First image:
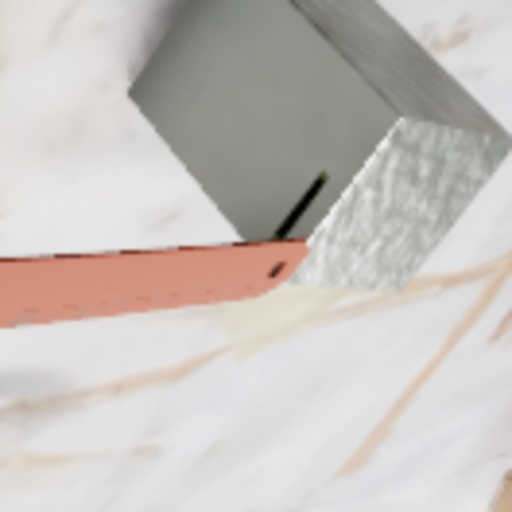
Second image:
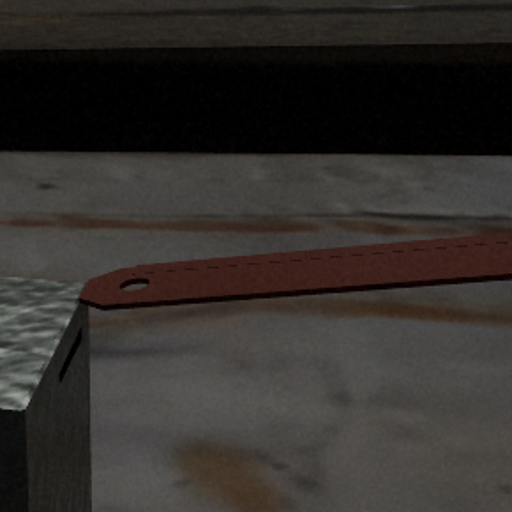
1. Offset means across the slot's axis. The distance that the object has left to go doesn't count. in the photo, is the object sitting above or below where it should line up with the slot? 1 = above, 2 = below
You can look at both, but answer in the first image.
2
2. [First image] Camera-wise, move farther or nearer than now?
Farther
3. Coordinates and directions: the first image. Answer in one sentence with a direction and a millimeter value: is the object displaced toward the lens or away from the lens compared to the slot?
It is displaced 1.3 mm toward the lens.
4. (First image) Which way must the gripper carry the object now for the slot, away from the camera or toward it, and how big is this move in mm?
Away from the camera, 1.3 mm.
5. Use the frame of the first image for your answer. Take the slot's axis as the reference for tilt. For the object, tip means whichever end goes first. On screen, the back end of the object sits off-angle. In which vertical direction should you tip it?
Up
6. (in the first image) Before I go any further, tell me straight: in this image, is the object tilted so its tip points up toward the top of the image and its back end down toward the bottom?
Yes
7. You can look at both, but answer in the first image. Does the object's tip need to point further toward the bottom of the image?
Yes
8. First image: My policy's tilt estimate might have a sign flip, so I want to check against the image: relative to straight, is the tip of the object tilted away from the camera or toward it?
The tip is tilted away from the camera.
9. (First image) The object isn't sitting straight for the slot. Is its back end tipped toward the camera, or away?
Toward
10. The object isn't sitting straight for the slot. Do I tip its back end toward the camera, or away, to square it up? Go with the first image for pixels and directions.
Away
